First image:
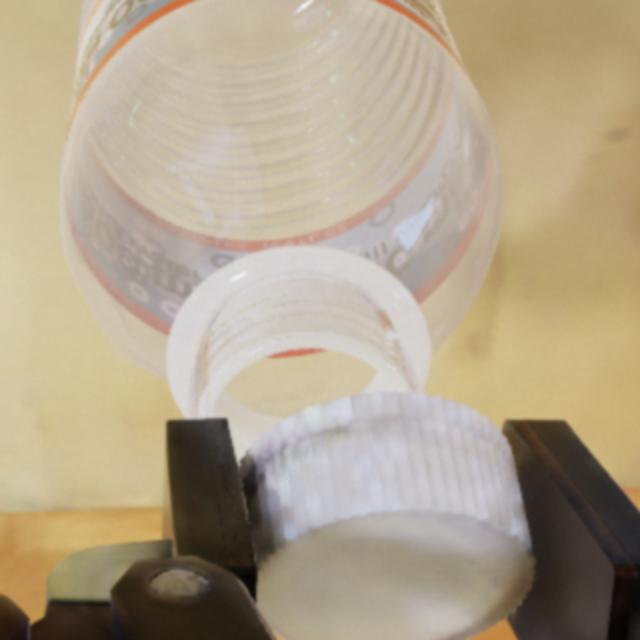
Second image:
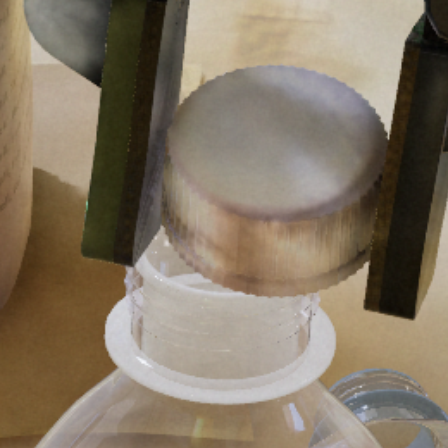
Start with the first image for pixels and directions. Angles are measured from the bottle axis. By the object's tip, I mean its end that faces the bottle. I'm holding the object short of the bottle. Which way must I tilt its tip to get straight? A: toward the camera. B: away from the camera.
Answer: B
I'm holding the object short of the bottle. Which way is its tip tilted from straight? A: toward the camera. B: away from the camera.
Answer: A
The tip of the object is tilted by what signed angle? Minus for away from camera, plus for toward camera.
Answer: +16.2°
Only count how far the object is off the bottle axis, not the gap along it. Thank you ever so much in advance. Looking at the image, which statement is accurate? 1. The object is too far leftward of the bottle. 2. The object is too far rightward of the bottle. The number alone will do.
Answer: 2
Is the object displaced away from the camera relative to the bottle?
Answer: Yes
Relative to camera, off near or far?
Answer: Far
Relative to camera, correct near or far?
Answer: Near
